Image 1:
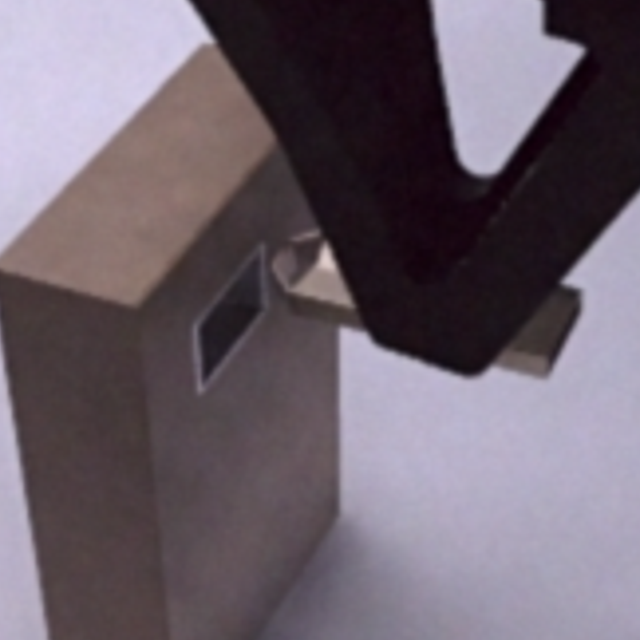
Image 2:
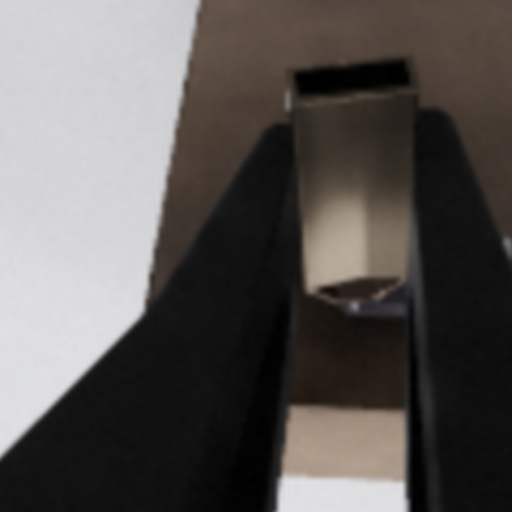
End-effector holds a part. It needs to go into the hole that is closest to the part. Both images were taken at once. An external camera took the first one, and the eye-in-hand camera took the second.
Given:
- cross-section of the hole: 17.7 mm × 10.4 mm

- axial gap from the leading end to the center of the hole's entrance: 3.0 mm
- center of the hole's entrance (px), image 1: (231, 317)
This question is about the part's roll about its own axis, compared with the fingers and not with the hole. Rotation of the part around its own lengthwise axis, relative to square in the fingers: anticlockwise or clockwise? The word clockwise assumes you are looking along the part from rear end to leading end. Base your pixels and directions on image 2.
anticlockwise
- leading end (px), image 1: (280, 264)
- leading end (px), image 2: (355, 286)
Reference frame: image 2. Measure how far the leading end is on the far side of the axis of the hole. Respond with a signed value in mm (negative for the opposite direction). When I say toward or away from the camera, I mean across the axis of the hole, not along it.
-3.4
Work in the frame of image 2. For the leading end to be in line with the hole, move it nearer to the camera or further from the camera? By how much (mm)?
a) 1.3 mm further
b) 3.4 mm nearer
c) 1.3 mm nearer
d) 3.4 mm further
d
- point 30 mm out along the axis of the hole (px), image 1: (454, 378)
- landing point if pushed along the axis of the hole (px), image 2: (355, 299)
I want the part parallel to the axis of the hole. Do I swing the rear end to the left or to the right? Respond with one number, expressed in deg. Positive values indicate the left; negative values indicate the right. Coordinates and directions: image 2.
0.4
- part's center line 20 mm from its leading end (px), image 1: (426, 300)
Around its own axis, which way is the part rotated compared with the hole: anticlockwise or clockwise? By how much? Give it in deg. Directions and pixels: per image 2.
10.7° anticlockwise
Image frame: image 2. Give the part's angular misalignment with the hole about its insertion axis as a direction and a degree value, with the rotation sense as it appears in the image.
anticlockwise 10.7 deg
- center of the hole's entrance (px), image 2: (428, 275)
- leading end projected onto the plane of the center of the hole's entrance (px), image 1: (259, 259)
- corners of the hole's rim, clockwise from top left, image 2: (356, 235), (503, 241), (503, 316), (350, 310)
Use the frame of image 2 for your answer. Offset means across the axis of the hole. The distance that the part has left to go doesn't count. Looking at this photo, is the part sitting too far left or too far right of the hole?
It's sitting too far left.
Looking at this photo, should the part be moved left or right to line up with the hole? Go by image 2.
It should be moved right.
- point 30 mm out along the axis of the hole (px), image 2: (438, 117)
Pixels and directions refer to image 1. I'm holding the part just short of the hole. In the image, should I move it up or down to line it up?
down
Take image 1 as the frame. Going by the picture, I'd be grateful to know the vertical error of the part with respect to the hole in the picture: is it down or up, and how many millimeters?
Up, 8.2 mm
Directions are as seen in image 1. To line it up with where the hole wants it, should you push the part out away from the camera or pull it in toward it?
Pull in
